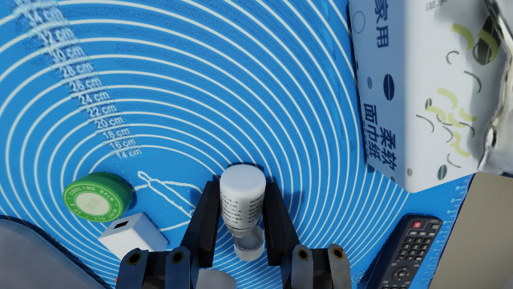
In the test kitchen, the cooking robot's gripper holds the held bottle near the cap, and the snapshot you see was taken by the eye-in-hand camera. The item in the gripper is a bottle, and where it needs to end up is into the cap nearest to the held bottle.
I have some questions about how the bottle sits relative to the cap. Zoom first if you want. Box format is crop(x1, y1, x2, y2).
crop(180, 110, 330, 260)
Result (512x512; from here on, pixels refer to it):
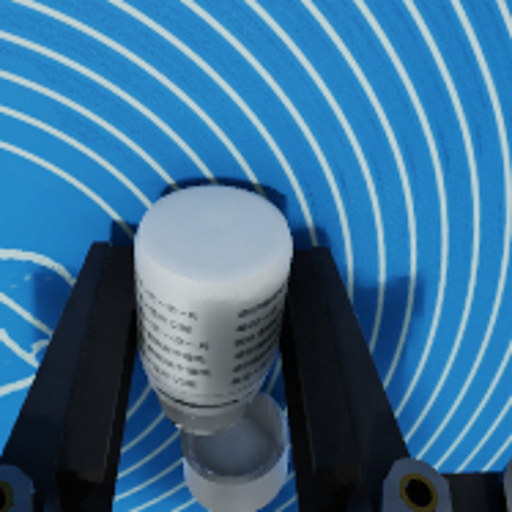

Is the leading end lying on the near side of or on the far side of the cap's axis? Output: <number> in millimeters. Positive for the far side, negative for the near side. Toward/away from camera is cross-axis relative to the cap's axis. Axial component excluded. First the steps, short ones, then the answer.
Leading end at x=205, y=391, cap at x=234, y=429
Gap along the axis ≈ 18.6 mm
Pushed straight in, it lands at x=209, y=437
Its miss has a component of 4.2 px to the near side
Scale that way ≈ 3.14 px/mm
Offset = 4.2 / 3.14 = 1.3 mm
Answer: -1.3

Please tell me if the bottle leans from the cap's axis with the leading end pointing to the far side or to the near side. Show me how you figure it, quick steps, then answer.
Leading end at x=205, y=391
50 mm back along its center line: x=214, y=254
If it were straight, that would be at x=193, y=244
The difference has a component of 10.6 px to the near side
At about 2.58 px/mm, that's 10.6 / 2.58 = 4.1 mm
Its rear end leans asin(4.1 / 50) = 5° that way, so its leading end points to the far side
Answer: far side

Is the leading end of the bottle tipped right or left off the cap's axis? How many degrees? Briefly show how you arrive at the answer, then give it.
Leading end at x=205, y=391
50 mm back along its center line: x=214, y=254
If it were straight, that would be at x=193, y=244
The difference has a component of 20.1 px right
At about 4.22 px/mm, that's 20.1 / 4.22 = 4.8 mm
Its rear end leans asin(4.8 / 50) = 6° that way, so its leading end points left
Answer: 6 degrees left

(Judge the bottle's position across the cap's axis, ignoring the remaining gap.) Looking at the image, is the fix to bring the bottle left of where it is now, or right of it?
The fix is to bring it right.

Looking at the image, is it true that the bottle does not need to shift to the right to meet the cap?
No
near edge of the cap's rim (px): x=238, y=476
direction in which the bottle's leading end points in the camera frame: [-0.09, 0.88, 0.46]
